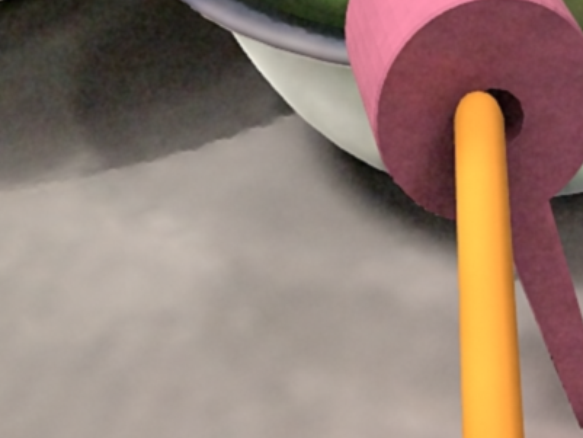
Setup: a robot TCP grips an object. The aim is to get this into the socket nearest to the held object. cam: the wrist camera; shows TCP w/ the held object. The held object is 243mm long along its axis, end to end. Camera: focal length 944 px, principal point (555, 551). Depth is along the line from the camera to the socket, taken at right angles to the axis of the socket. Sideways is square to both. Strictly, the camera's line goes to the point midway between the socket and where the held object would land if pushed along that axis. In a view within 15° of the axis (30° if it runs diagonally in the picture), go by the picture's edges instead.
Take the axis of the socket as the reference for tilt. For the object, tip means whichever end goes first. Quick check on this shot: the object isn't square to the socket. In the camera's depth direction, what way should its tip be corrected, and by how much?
Away from the camera, 8°

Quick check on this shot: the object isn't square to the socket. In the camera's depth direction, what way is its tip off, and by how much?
Toward the camera, 8°

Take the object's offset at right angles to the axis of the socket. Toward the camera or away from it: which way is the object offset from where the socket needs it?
Toward

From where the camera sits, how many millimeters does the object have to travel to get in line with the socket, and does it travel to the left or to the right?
1.0 mm, to the right

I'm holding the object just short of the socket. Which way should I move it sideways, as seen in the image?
Right.

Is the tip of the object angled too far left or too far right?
Too far right

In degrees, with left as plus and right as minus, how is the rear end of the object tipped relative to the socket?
+16°

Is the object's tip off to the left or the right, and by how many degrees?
The right, 16°
